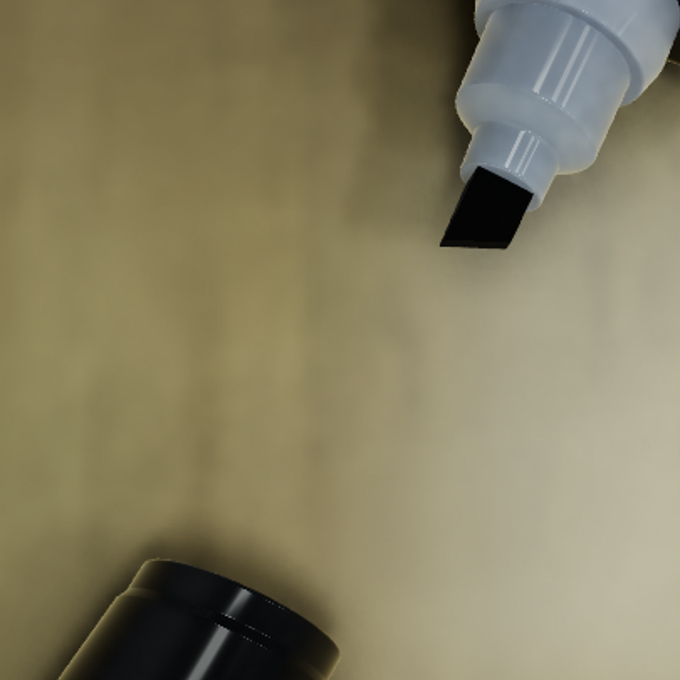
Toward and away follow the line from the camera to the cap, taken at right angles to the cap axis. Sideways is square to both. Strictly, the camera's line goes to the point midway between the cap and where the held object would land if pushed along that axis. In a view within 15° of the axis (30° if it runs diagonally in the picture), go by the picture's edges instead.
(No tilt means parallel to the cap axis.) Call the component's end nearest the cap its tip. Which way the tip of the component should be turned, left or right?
It should be turned to the left.

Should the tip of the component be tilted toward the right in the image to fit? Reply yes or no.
no

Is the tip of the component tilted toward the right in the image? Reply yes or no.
yes

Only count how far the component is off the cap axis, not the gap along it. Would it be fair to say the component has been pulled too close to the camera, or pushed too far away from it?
pulled

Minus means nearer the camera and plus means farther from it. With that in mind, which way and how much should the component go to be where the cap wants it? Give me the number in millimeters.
+2.5 mm

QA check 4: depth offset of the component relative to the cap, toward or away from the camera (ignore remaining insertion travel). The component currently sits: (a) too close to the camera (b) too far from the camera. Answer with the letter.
a
